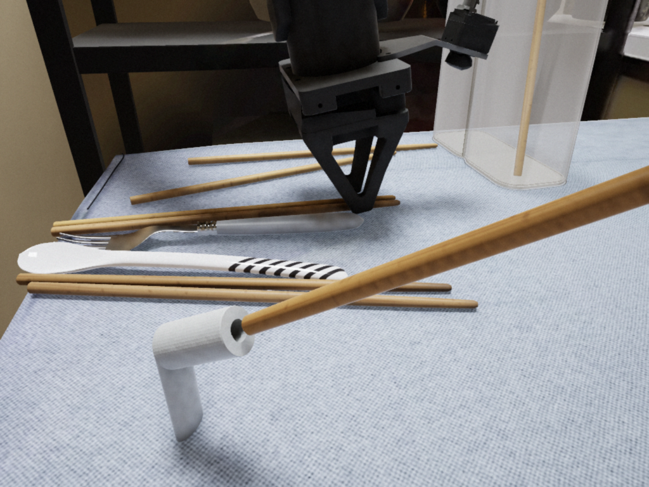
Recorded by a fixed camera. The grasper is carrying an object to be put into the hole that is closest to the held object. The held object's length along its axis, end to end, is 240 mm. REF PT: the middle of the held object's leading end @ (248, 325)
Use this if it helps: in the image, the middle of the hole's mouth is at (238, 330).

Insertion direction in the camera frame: [-0.85, 0.26, 0.46]
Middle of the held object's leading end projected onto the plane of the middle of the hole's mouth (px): (239, 327)
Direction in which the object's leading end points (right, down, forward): [-0.77, 0.34, 0.54]
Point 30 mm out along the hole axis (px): (319, 312)

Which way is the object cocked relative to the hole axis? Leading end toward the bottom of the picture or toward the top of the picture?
Down
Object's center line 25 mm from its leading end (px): (308, 304)

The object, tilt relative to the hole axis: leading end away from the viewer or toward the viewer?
Away

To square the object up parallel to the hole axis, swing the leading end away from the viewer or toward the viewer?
Toward
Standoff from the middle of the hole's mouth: 3.6 mm
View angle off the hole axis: 50°

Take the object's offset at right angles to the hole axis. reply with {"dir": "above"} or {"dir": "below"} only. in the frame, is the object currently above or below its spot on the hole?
{"dir": "above"}

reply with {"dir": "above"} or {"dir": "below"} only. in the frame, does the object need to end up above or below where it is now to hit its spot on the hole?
{"dir": "below"}
